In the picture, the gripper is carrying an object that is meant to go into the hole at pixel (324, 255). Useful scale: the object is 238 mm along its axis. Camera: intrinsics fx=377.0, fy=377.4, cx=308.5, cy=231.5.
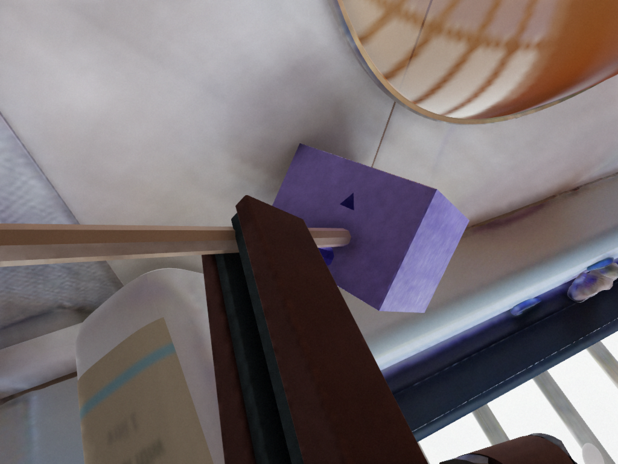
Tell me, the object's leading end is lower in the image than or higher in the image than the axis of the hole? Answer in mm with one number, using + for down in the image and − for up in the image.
-9.0
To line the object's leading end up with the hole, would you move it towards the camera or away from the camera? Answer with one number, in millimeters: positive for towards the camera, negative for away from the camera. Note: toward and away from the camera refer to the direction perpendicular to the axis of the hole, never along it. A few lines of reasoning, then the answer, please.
Leading end at (343, 237), hole at (324, 255)
Gap along the axis ≈ 3.5 mm
Pushed straight in, it lands at (347, 238)
Its miss has a component of 17.2 px towards the camera
Scale that way ≈ 2.19 px/mm
Offset = 17.2 / 2.19 = 7.9 mm
Answer: -7.9
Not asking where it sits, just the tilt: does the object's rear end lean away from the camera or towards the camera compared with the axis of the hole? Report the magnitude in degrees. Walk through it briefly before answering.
Leading end at (343, 237)
50 mm back along its center line: (257, 239)
If it were straight, that would be at (253, 204)
The difference has a component of 11.8 px towards the camera
At about 2.7 px/mm, that's 11.8 / 2.7 = 4.4 mm
Its rear end leans asin(4.4 / 50) = 5° that way, so its leading end points away from the camera
Answer: 5° towards
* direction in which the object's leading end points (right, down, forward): [0.53, 0.00, 0.85]
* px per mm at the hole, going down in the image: 2.5
